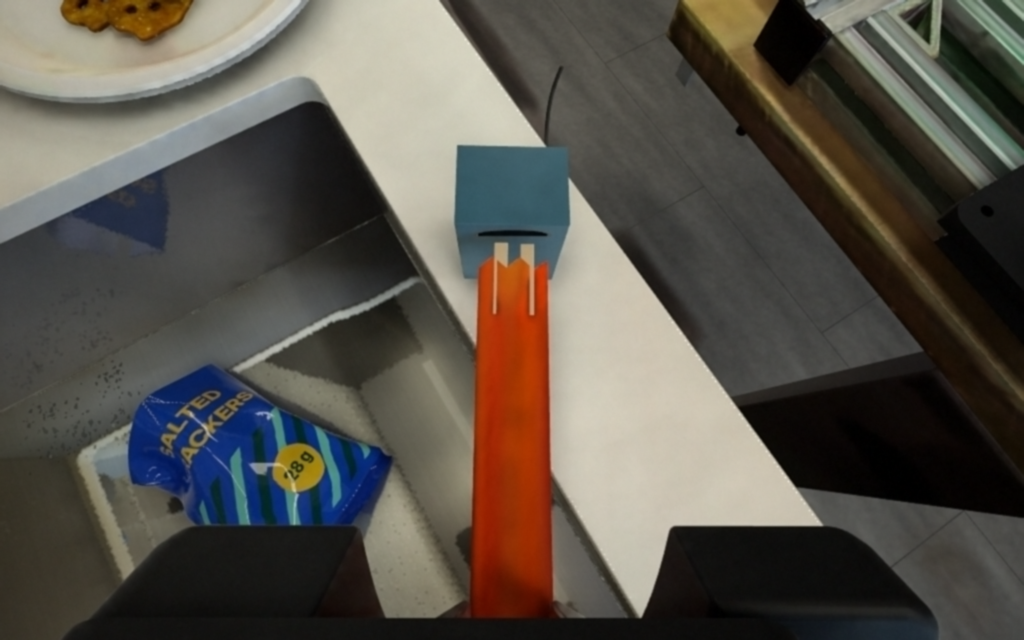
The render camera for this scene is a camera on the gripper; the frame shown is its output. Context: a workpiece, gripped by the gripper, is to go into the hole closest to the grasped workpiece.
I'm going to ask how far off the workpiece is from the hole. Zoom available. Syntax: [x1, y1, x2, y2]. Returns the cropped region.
[390, 200, 760, 570]
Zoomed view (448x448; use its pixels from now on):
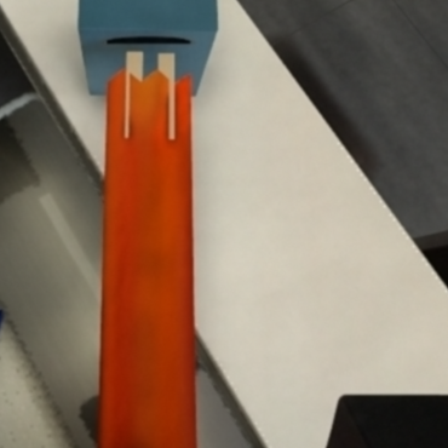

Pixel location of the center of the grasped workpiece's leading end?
(150, 54)

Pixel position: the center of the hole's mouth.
(148, 40)

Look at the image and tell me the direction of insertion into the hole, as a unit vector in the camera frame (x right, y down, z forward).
[0.00, -0.96, 0.27]

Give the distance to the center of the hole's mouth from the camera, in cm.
18.2 cm

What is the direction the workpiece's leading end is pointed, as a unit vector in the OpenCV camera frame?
[0.01, -0.96, 0.27]

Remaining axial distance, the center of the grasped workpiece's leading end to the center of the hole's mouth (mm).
5 mm

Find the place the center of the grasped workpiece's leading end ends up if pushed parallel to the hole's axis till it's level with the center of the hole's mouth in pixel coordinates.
(150, 38)
